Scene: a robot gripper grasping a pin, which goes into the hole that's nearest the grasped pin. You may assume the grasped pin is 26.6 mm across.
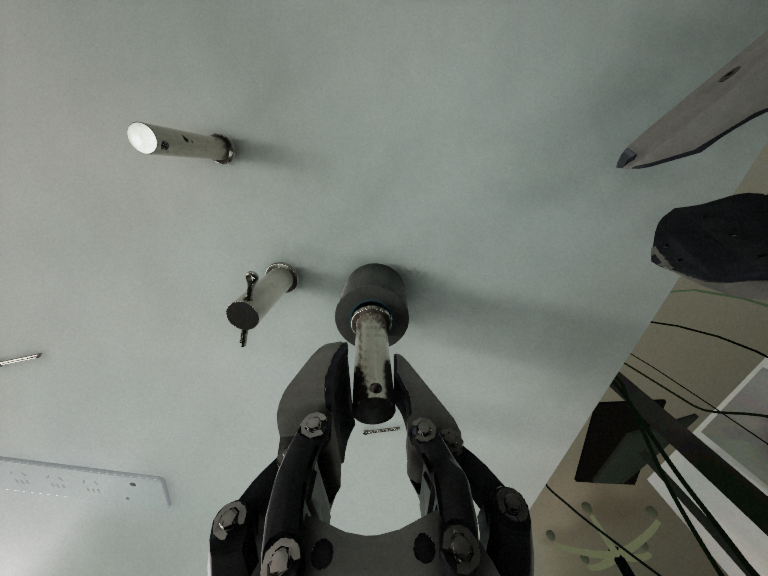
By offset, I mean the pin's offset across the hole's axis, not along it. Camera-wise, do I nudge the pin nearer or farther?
farther

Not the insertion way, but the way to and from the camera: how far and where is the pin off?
2 mm too close to the camera

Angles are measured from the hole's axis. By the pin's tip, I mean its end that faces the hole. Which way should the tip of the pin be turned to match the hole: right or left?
Right

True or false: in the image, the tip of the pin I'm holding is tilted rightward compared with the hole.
False

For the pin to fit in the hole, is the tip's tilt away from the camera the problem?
No

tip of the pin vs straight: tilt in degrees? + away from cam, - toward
-6.6°
